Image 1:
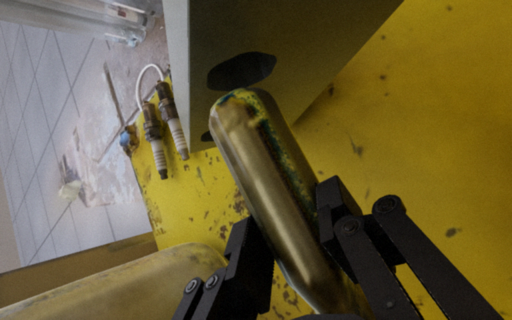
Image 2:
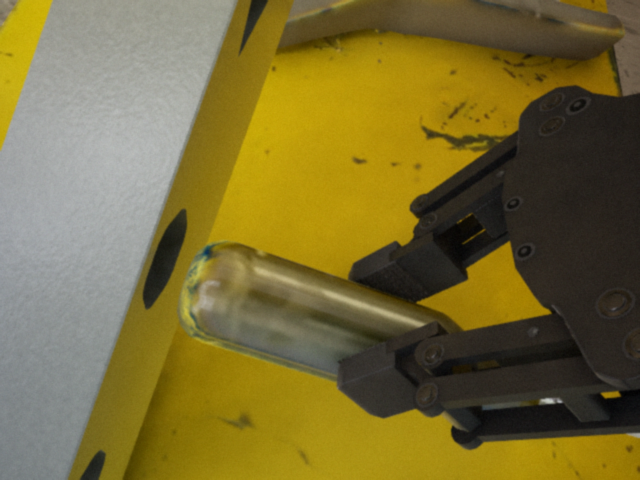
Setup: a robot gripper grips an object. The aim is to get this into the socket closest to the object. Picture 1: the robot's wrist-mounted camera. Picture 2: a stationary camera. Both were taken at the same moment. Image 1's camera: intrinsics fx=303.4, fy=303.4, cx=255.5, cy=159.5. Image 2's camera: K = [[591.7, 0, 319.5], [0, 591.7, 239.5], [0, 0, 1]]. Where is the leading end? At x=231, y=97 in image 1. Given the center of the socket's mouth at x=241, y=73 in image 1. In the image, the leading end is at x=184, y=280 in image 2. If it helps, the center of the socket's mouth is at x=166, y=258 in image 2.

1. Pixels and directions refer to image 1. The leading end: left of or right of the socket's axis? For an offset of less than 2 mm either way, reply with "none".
left
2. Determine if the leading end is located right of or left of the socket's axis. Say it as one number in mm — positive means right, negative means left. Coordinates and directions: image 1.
-6.5
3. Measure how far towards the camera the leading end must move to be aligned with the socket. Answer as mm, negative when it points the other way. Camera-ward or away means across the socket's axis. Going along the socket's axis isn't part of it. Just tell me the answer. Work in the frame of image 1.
0.9
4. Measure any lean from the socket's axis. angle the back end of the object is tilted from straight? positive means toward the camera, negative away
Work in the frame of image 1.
-2.2°
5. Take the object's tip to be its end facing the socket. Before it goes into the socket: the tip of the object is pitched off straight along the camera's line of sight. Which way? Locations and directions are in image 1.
Toward the lens
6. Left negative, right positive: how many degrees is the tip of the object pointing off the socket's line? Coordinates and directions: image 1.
-8.9°
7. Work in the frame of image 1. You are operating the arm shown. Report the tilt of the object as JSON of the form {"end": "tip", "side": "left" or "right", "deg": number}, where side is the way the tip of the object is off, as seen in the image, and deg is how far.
{"end": "tip", "side": "left", "deg": 8.9}
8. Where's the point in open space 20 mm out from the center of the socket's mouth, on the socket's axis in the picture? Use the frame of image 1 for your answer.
x=257, y=119
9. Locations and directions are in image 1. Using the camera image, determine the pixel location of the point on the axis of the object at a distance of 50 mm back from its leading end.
x=291, y=212
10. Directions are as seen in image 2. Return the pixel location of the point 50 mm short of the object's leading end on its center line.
x=358, y=336
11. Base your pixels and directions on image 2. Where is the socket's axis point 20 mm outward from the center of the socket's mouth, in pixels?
x=235, y=283
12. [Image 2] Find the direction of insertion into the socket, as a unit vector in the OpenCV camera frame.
[-0.94, -0.34, -0.01]
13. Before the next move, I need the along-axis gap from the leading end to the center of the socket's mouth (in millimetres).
7.8 mm
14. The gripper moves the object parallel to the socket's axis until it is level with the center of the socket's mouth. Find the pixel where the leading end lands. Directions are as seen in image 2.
x=156, y=270
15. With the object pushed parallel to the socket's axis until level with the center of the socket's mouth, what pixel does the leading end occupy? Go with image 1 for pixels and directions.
x=226, y=79
